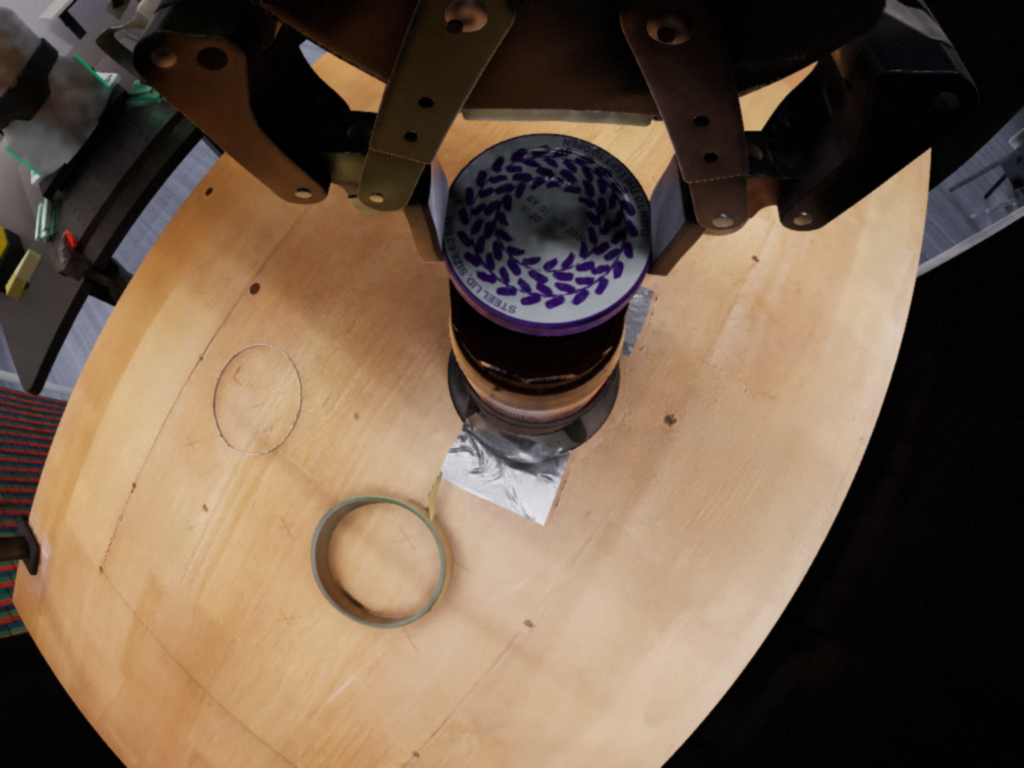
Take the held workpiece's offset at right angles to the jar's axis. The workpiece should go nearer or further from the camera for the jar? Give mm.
Nearer, 14.8 mm.
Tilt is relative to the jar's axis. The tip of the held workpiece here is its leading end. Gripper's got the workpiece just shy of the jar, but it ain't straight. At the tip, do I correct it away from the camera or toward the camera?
Toward
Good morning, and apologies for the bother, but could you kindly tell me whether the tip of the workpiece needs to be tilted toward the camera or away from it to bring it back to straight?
Toward
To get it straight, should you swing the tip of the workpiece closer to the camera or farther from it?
closer
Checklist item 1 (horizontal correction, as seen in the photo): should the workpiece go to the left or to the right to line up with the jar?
Left
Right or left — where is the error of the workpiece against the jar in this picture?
Right
